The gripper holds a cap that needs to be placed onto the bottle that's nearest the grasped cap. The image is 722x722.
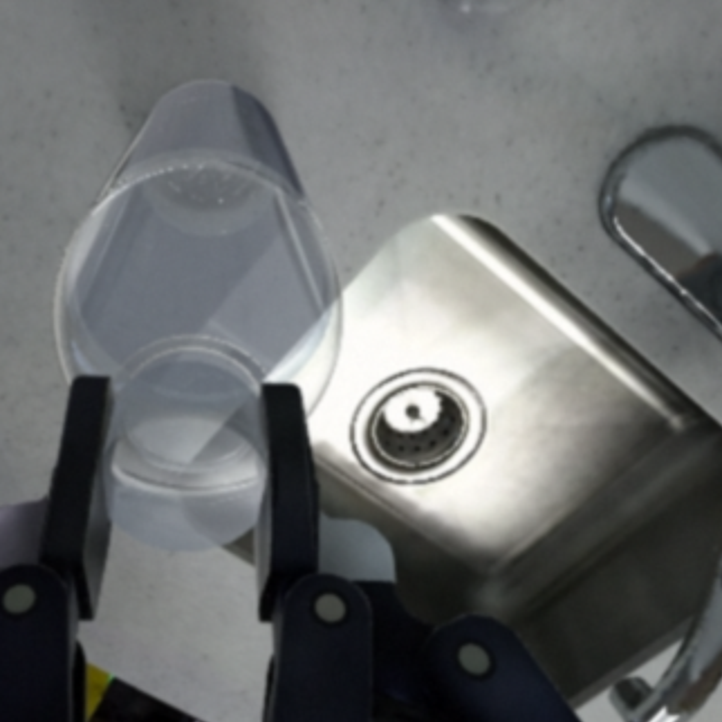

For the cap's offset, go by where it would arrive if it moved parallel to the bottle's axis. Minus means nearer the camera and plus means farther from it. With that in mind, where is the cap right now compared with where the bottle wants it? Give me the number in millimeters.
+1.8 mm
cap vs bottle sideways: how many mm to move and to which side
0.7 mm, right
